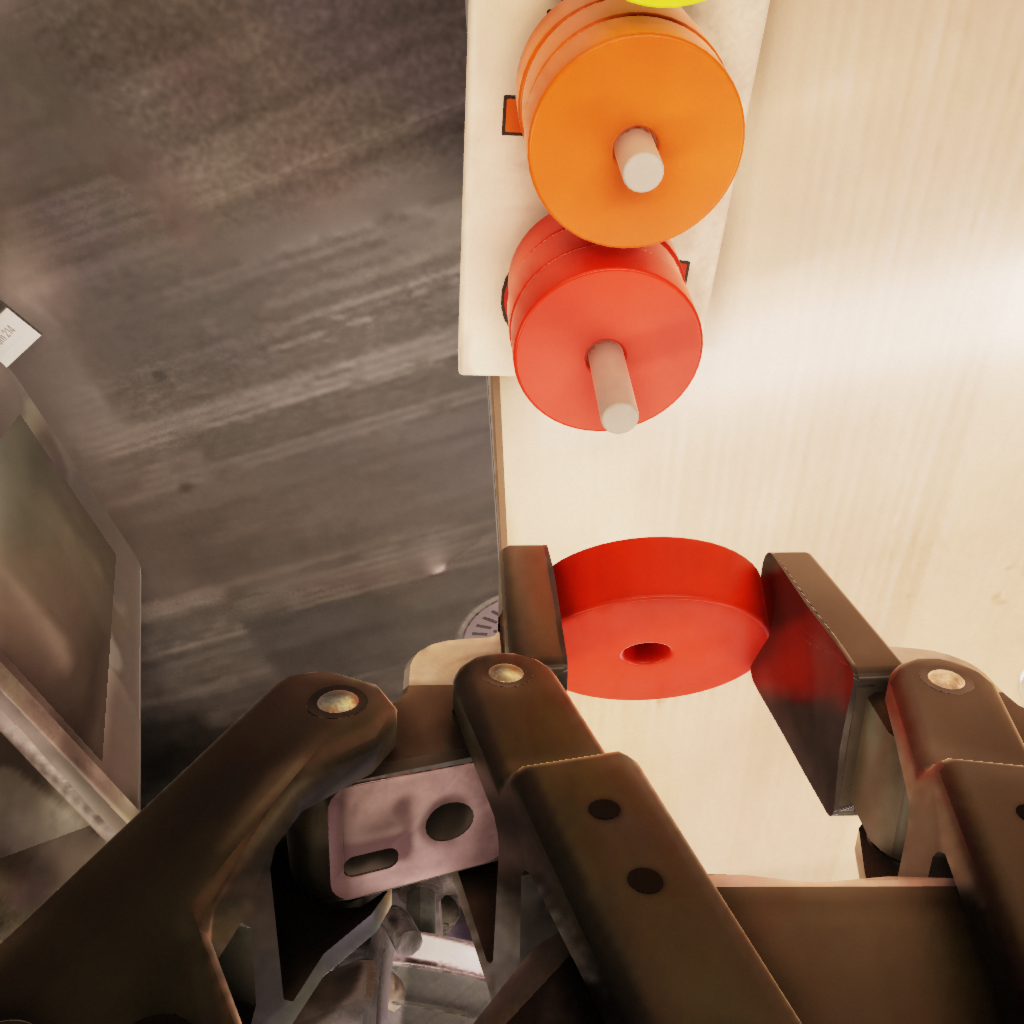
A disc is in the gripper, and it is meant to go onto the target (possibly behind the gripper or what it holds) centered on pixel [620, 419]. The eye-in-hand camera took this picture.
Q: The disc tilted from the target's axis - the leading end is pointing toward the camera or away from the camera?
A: toward

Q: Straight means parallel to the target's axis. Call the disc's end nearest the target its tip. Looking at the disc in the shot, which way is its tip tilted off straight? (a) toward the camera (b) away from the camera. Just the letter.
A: a

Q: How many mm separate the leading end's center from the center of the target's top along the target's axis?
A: 35.2 mm

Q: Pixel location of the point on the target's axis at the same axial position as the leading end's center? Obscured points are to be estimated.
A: [651, 552]

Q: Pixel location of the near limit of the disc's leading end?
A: [626, 537]

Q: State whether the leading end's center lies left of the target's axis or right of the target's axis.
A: left

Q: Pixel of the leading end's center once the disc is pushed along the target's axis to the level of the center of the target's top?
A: [615, 461]

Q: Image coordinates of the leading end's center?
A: [644, 595]

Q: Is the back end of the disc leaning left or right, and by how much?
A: Left, 6°

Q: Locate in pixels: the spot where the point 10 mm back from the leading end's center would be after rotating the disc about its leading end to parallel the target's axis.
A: [654, 642]

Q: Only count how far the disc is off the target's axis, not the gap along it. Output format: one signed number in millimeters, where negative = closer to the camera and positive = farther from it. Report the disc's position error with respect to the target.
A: 8.9
